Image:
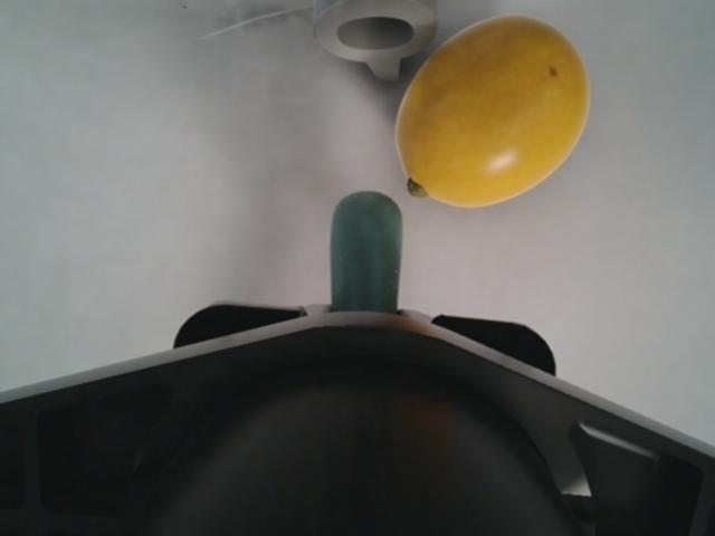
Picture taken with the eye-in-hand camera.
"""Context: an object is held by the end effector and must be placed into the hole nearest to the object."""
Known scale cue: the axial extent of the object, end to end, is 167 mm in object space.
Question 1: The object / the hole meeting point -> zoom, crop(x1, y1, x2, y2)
crop(140, 0, 560, 420)
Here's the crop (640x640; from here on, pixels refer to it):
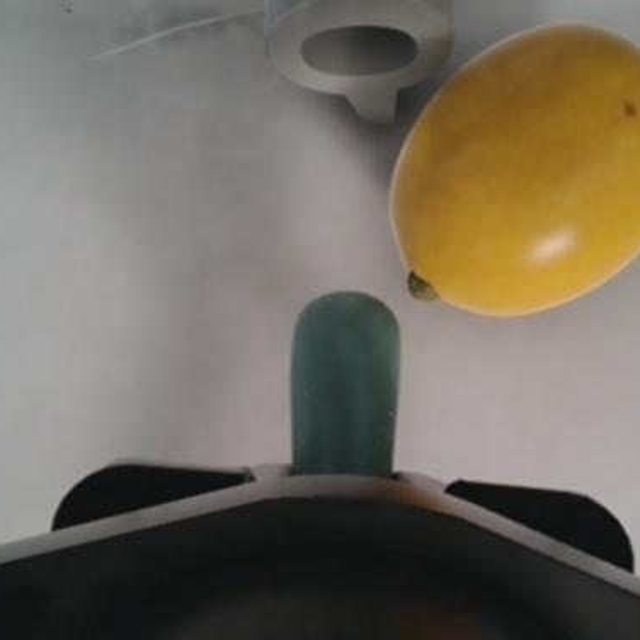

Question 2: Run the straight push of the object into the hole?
No. Tilt the object's rear end 4° right and 4° farther from the camera, pivoting on its leading end. Shift the object 2.1 mm right and 2.3 mm closer to the camera. Then guide it straight in.
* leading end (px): (350, 292)
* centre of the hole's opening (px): (359, 52)
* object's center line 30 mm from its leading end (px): (341, 426)
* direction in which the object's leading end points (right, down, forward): [0.06, -1.00, 0.03]
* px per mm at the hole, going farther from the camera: 2.4
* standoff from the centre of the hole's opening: 51.5 mm
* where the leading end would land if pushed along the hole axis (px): (350, 58)
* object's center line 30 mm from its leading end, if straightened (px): (350, 426)
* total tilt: 5°
